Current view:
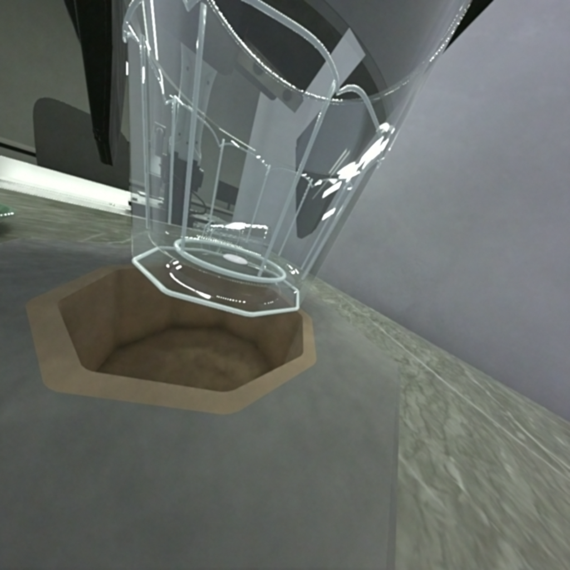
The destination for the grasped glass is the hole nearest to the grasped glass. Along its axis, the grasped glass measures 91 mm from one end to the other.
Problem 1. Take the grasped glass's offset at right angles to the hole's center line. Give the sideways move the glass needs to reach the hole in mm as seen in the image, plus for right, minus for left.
-4 mm
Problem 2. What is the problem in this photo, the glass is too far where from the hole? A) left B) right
B
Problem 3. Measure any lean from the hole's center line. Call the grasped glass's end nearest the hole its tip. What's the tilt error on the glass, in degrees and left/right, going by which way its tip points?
2° left
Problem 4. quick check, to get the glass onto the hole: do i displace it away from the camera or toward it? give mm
toward the camera, 12 mm
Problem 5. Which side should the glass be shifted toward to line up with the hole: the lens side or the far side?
the lens side
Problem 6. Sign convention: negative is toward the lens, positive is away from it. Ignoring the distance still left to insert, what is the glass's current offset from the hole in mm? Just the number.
12
